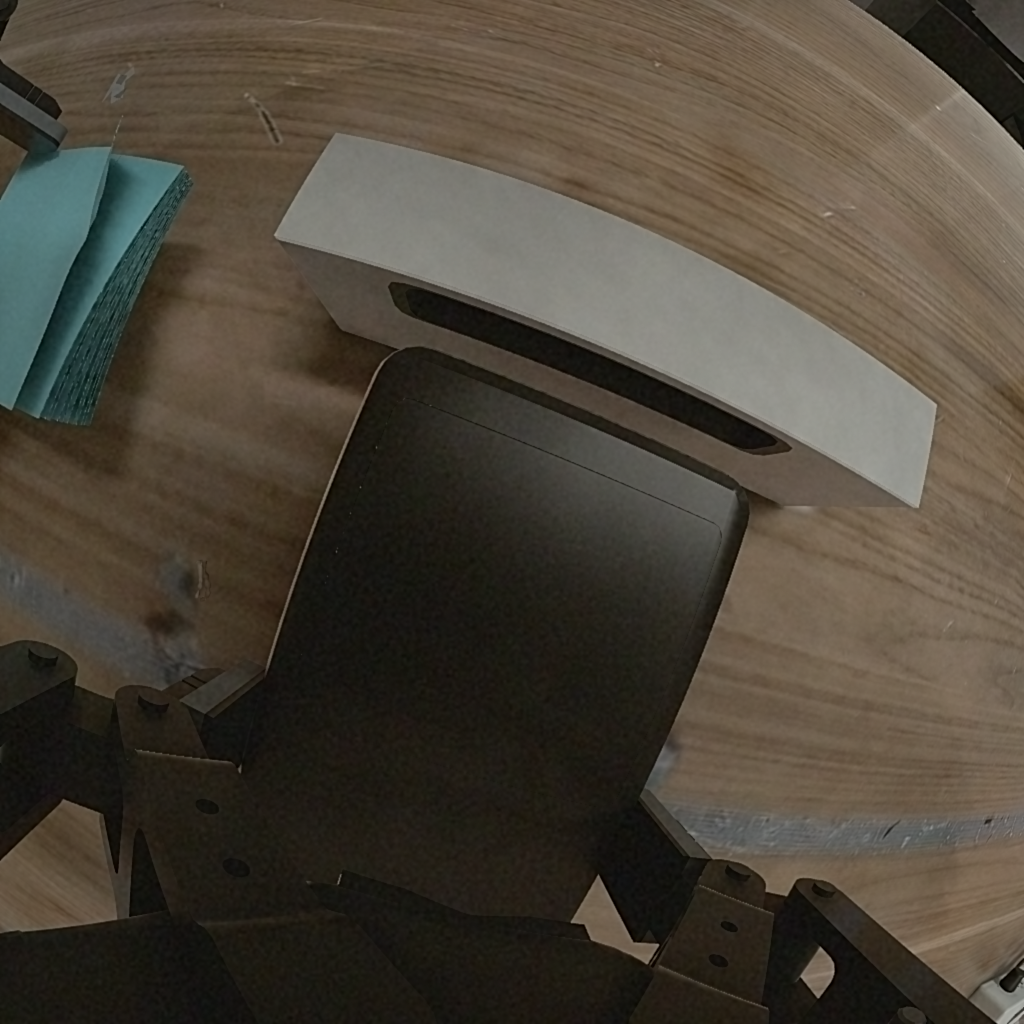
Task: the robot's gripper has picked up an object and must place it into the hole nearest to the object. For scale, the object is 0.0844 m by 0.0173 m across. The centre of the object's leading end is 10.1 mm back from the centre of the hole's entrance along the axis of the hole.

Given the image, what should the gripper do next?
Swing the object's back end 3° to the far side, pivoting on its leading end. Then guide it straight in.

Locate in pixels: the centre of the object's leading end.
(582, 414)

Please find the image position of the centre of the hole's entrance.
(596, 371)

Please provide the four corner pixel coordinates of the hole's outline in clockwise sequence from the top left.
(402, 283), (786, 443), (743, 451), (412, 316)

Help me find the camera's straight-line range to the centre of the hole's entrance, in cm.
11.3 cm

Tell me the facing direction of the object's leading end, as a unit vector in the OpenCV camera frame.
[0.36, -0.93, 0.07]

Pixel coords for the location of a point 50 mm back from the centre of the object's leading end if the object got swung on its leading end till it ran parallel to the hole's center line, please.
(499, 638)

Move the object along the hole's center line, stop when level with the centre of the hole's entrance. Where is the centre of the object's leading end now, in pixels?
(597, 371)
